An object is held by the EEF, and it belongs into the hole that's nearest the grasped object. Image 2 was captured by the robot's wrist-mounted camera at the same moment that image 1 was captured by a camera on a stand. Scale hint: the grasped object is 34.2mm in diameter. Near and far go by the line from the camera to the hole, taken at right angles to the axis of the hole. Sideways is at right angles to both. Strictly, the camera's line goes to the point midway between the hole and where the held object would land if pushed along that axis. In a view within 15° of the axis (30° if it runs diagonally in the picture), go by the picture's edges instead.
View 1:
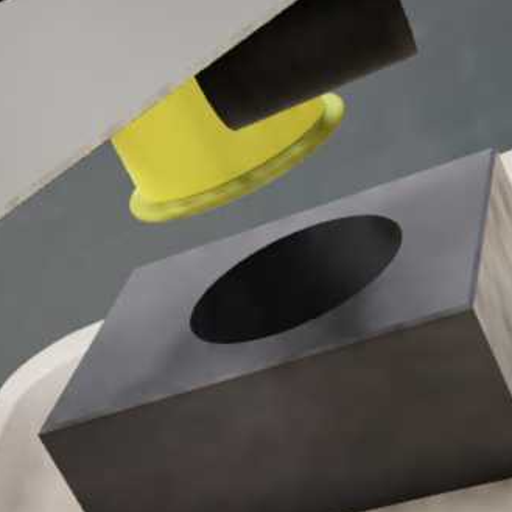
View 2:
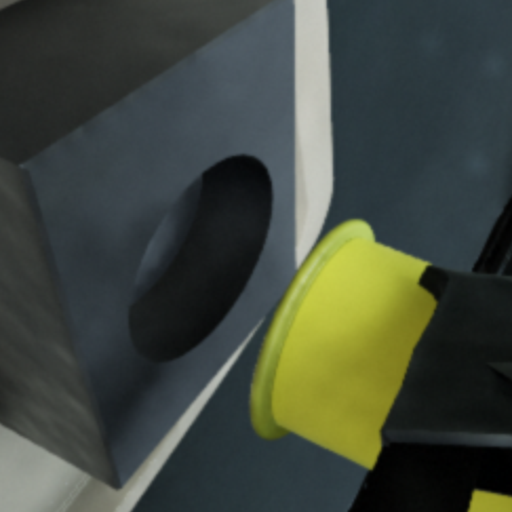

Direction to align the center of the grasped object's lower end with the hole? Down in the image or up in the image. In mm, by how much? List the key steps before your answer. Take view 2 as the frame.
Leading end at (314, 324), hole at (209, 257)
Gap along the axis ≈ 21.1 mm
Pushed straight in, it lands at (200, 271)
Its miss has a component of 17.1 px down in the image
Scale that way ≈ 6.54 px/mm
Offset = 17.1 / 6.54 = 2.6 mm
So: 2.6 mm up
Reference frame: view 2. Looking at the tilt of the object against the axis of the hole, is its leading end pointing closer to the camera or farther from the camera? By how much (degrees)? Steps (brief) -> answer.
If it were straight, the object would be seen about 72° from end-on
It's seen about 71° from end-on
Its back end leans 72 - 71 = 1° closer to the camera, so its leading end points farther from the camera
So: 1° farther
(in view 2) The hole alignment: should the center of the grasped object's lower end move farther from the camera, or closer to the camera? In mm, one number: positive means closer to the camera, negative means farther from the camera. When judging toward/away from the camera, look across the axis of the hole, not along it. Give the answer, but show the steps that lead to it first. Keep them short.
View 2: leading end at (314, 324), hole at (209, 257)
View 1: leading end at (238, 160), hole at (294, 276)
Let g be the gap along the axis, d the offset away from view 2's camera, and s the offset downward in view 2
s ≈ 2.6 mm
In view 2 it looks 18.5 mm out along the axis: 0.89 g + 0.46 d - 0.01 s = 18.5
In view 1 it looks 0.2 mm across the axis (right is positive): 0.98 d + 0.22 s = 0.2
Solving: g = 21.0 mm, d = -0.4 mm
So: -0.4
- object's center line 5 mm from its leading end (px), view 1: (223, 130)
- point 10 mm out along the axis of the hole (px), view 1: (266, 220)
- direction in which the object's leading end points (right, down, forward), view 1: [0.45, 0.82, 0.36]
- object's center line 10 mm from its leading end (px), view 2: (373, 349)
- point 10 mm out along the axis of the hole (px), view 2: (262, 281)
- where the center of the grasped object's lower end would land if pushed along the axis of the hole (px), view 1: (297, 282)
